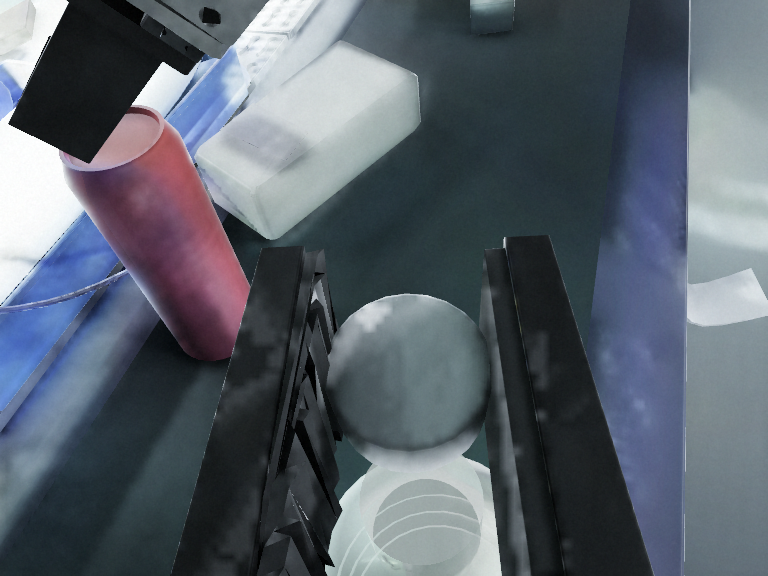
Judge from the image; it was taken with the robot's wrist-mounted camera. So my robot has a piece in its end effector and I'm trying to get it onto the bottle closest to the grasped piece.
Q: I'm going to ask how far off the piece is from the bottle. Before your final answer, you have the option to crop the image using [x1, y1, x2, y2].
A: [150, 156, 570, 576]
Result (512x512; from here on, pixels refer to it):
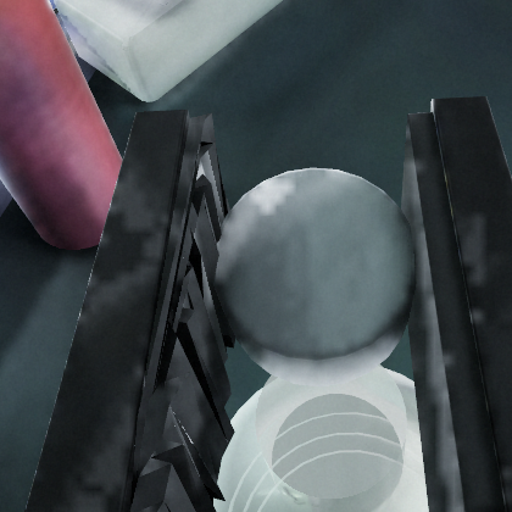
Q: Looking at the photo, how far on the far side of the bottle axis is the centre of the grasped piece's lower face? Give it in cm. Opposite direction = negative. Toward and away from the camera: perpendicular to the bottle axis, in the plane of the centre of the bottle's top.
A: 1.1
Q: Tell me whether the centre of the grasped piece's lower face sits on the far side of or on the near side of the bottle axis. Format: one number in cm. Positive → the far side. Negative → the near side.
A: 1.1
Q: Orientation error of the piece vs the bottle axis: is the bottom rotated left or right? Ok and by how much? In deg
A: Left, 1°
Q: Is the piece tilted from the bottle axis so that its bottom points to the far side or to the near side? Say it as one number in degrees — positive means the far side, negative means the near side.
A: 7
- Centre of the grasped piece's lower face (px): [318, 295]
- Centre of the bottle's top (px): [330, 417]
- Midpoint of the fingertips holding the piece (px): [313, 186]
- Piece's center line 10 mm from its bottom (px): [315, 266]
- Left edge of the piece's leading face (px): [227, 308]
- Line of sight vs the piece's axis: 20°
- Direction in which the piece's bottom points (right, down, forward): [0.08, 0.51, 0.86]
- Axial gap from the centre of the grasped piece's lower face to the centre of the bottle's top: 1.7 cm
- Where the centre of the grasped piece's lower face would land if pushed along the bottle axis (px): [325, 345]
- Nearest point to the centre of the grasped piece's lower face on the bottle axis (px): [323, 373]
